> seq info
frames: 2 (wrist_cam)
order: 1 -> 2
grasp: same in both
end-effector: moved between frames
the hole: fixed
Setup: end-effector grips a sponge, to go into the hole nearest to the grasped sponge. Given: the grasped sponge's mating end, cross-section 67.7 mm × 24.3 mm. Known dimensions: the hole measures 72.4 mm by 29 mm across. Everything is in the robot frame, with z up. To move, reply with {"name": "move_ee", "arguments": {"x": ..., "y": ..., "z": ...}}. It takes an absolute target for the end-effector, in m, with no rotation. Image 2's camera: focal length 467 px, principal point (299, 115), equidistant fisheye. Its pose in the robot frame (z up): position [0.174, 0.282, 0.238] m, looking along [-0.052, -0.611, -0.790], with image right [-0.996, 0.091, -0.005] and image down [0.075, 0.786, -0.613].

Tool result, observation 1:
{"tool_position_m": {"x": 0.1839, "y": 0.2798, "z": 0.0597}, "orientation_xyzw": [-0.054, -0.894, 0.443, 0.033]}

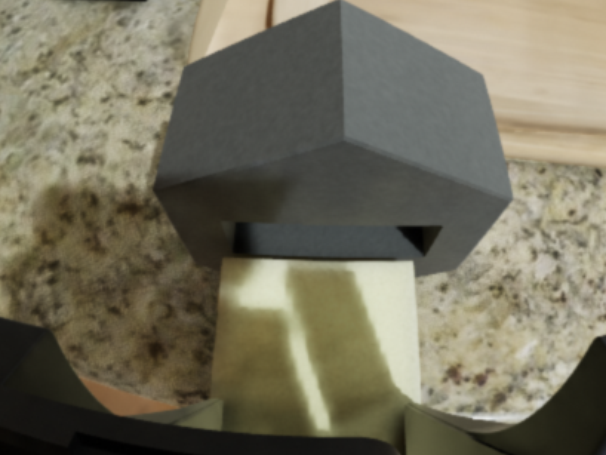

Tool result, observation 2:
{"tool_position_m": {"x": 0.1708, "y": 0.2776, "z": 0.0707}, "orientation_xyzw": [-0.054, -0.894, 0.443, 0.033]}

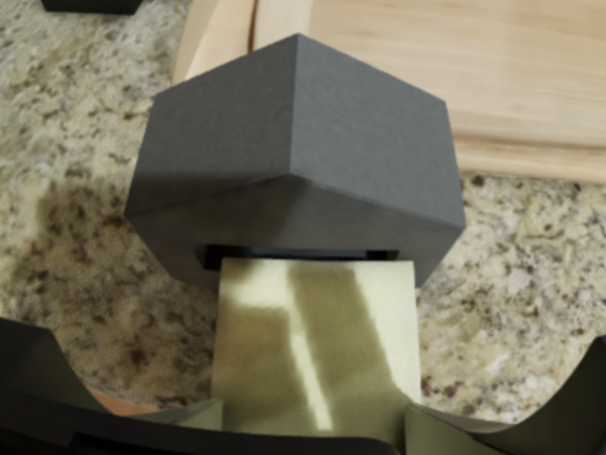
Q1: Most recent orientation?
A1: [-0.054, -0.894, 0.443, 0.033]
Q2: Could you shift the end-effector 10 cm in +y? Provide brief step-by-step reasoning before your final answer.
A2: Now at {"x": 0.1708, "y": 0.2776, "z": 0.0707}
Move by {"x": 0.0000, "y": 0.1000, "z": 0.0000}
x: 0.1708 + 0.0000 = 0.1708
y: 0.2776 + 0.1000 = 0.3776
z: 0.0707 + 0.0000 = 0.0707
Answer: {"name": "move_ee", "arguments": {"x": 0.1708, "y": 0.3776, "z": 0.0707}}
